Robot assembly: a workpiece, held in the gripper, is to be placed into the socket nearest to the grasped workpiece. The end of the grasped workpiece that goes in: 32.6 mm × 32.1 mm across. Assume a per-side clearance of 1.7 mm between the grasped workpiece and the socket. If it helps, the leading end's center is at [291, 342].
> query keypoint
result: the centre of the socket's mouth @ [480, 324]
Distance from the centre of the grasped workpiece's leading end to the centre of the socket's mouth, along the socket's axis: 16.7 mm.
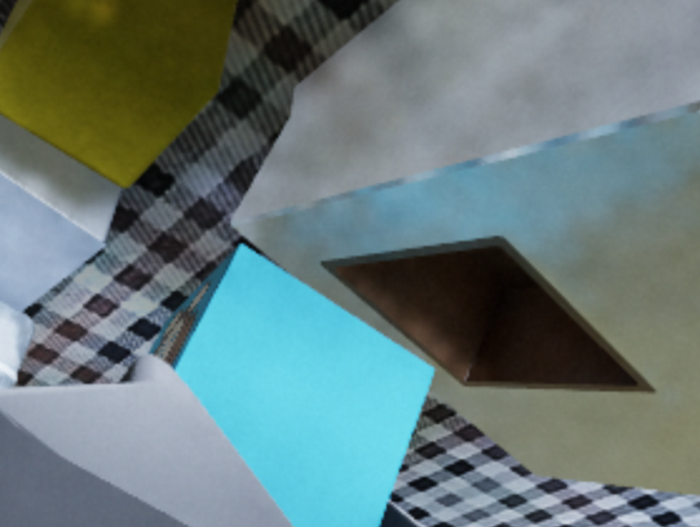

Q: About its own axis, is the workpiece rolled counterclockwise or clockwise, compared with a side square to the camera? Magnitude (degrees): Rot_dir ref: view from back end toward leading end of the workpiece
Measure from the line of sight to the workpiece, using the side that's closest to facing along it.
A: clockwise, 14°

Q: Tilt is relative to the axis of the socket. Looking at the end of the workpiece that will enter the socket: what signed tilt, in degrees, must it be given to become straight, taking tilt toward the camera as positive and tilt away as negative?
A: 9°

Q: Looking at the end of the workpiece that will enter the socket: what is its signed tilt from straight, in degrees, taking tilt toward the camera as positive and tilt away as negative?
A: -9°

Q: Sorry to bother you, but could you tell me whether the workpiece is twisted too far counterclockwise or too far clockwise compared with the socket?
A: Counterclockwise

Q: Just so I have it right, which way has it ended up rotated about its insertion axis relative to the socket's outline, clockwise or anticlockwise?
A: Anticlockwise

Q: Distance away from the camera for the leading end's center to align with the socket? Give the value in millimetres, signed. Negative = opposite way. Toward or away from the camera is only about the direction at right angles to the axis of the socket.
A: 2.6

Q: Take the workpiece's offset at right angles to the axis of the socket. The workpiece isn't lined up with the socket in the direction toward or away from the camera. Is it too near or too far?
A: Too near

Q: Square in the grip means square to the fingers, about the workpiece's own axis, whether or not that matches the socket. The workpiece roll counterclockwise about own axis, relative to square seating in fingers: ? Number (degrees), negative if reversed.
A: 6

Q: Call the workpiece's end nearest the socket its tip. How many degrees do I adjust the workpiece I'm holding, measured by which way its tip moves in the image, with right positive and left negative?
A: 2°

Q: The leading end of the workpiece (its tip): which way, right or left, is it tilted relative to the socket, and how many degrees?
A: Left, 2°
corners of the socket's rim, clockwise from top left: [332, 268], [498, 243], [640, 385], [467, 382]
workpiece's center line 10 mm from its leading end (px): [264, 398]
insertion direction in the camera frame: [0.42, -0.84, 0.34]
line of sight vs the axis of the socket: 65°
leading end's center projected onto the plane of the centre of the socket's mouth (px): [338, 250]
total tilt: 9°
